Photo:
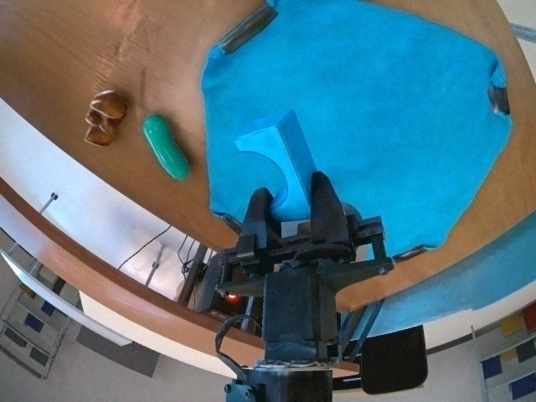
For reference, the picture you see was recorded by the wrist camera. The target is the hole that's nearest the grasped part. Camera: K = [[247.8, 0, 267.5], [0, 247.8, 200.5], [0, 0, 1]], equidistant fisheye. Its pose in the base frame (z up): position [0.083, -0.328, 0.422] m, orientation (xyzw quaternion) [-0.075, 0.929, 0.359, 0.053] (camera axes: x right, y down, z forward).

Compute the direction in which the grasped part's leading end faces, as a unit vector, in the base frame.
[-0.50, 0.86, 0.12]
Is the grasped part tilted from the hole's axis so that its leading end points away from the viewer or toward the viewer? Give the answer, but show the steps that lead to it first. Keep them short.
If it were straight, the grasped part would be seen about 52° from end-on
It's seen about 58° from end-on
Its tail end leans 58 - 52 = 6° away from the viewer, so its leading end points toward the viewer
Answer: toward
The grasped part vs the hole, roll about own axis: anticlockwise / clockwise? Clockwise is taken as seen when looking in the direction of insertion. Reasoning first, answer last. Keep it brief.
Across its leading end, its midline runs from (280, 209) to (320, 204)
Matched to the hole, that would run from (279, 211) to (321, 202)
So it's rolled about 9° clockwise
Answer: clockwise
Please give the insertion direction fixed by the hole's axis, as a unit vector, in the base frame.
[-0.55, 0.84, 0.00]
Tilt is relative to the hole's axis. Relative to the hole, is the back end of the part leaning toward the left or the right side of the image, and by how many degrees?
Toward the right side, 5 degrees
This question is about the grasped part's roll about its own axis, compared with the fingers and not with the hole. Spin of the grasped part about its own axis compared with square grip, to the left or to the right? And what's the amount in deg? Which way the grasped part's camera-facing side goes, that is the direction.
left, 11°
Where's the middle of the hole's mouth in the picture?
(314, 234)
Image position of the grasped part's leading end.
(300, 206)
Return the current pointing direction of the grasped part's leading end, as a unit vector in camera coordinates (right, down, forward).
[0.39, 0.79, 0.47]
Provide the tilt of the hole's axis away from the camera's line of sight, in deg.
45°
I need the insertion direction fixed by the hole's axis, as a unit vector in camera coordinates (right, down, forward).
[0.45, 0.71, 0.54]
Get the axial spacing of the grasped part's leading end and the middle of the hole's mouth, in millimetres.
31.5 mm
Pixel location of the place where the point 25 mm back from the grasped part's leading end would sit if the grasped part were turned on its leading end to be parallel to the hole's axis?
(284, 178)
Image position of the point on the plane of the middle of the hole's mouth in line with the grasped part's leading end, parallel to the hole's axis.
(315, 236)
